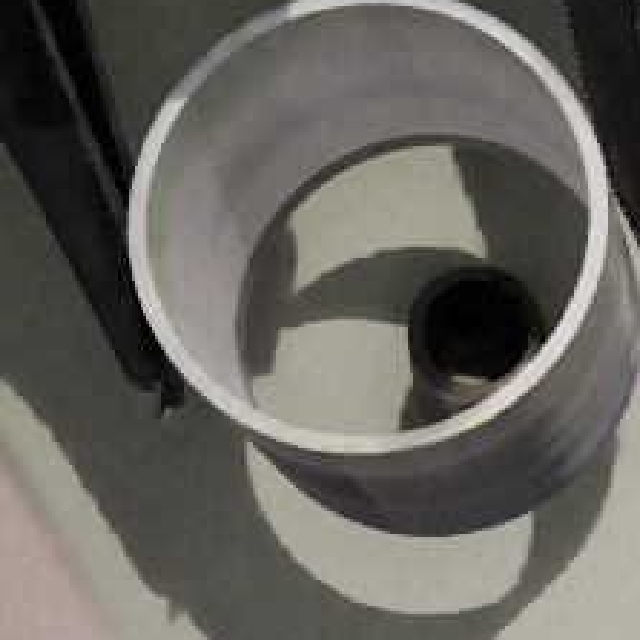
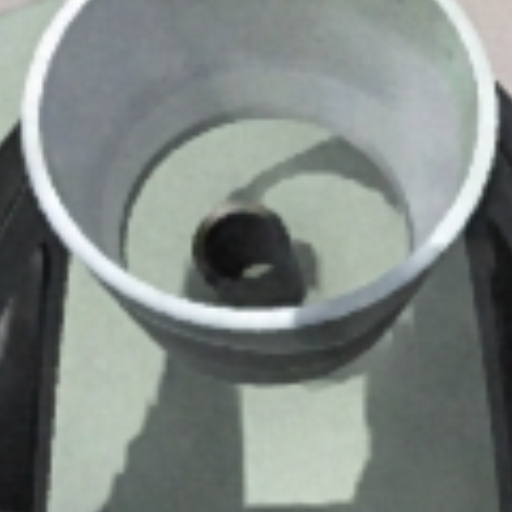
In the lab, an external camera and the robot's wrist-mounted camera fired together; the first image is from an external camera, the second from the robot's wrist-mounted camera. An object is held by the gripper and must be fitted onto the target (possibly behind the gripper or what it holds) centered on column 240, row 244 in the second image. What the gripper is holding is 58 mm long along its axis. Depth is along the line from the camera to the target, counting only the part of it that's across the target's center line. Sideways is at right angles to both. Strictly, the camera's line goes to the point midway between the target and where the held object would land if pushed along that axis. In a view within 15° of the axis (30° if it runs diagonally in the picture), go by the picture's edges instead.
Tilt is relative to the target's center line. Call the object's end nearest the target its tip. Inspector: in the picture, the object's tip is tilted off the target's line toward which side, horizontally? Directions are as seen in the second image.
Left

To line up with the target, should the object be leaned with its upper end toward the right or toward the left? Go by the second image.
Its upper end should be leaned toward the left.

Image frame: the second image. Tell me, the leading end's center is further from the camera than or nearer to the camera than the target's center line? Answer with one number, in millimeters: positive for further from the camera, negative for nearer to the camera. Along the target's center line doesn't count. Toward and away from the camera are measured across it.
-3

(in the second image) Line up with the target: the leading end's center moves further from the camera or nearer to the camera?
Further

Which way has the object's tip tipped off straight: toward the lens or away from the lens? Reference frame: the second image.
Away from the lens, by 4°.

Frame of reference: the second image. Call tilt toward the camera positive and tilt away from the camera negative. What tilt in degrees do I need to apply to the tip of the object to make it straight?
+4°
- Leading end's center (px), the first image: (435, 331)
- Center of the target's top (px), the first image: (476, 332)
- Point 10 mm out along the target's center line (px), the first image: (475, 315)
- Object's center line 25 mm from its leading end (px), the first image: (408, 286)
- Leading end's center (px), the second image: (266, 241)
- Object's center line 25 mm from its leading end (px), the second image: (263, 194)
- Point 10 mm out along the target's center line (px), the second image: (231, 226)
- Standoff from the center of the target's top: 3 mm
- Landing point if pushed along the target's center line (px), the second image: (268, 246)
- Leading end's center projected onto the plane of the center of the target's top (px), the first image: (436, 337)
